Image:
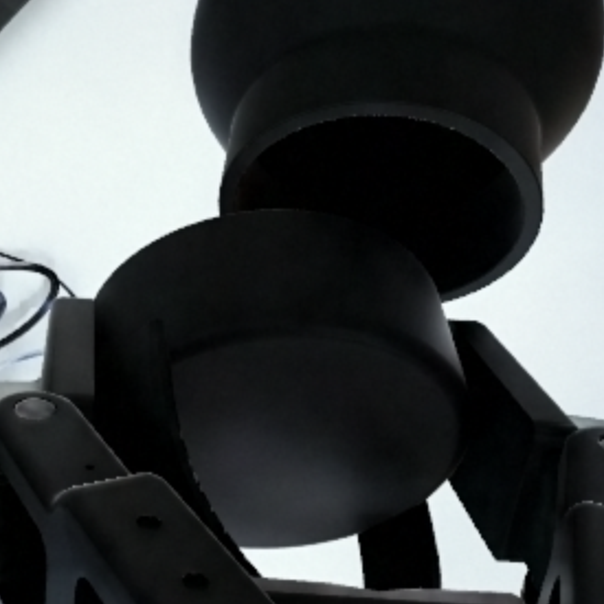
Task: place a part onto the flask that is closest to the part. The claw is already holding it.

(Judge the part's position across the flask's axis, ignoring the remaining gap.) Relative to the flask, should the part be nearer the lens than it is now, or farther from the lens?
Nearer
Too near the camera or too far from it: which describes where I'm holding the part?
Too far from it.
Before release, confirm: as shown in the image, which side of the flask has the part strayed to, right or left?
Left
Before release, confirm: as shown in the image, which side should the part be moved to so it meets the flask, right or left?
Right
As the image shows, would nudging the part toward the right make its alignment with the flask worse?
No
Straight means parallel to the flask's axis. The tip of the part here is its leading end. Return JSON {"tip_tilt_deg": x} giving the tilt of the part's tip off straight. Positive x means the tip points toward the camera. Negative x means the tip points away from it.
{"tip_tilt_deg": -7.4}
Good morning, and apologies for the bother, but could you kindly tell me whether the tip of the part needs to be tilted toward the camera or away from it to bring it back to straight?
Toward
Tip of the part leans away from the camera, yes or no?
Yes
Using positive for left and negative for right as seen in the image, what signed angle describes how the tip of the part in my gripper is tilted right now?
12.3°
